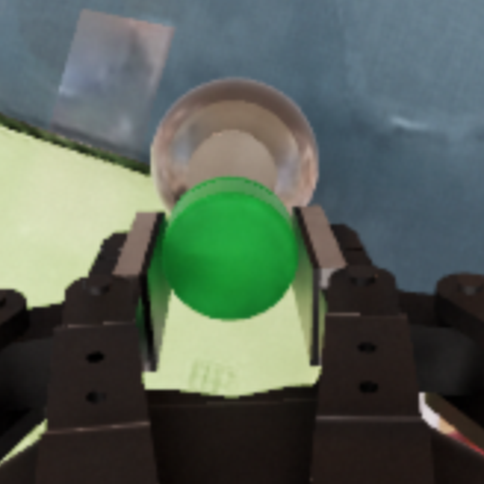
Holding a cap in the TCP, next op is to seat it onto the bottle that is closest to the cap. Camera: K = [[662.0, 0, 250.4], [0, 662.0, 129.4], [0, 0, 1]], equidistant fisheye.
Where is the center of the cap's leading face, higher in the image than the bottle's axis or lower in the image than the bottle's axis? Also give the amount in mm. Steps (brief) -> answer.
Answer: Leading end at (229, 237), bottle at (231, 177)
Gap along the axis ≈ 31.0 mm
Pushed straight on, it lands at (232, 216)
Its miss has a component of 39.8 px down in the image
Scale that way ≈ 3.47 px/mm
Offset = 39.8 / 3.47 = 11.5 mm
Answer: 11.5 mm lower

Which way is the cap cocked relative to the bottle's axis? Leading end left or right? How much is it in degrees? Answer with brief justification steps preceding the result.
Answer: Leading end at (229, 237)
10 mm back along its center line: (230, 250)
If it were straight, that would be at (229, 245)
The difference has a component of 1.0 px right
At about 4.44 px/mm, that's 1.0 / 4.44 = 0.2 mm
Its tail end leans asin(0.2 / 10) = 1° that way, so its leading end points left
Answer: 1° left

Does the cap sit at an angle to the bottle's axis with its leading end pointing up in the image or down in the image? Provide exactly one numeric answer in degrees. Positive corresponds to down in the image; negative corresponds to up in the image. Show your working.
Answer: Leading end at (229, 237)
10 mm back along its center line: (230, 250)
If it were straight, that would be at (229, 245)
The difference has a component of 4.7 px down in the image
At about 4.33 px/mm, that's 4.7 / 4.33 = 1.1 mm
Its tail end leans asin(1.1 / 10) = 6° that way, so its leading end points up in the image
Answer: -6

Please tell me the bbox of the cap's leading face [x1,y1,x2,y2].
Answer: [166, 175, 293, 295]

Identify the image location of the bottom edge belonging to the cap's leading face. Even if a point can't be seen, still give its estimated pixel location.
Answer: (230, 296)

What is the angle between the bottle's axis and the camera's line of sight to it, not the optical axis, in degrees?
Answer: 6

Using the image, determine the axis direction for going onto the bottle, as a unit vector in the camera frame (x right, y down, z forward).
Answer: [-0.01, -0.03, 1.00]

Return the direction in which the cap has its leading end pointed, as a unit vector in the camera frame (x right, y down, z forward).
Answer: [-0.03, -0.13, 0.99]

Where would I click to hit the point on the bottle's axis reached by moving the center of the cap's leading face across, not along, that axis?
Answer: (229, 189)
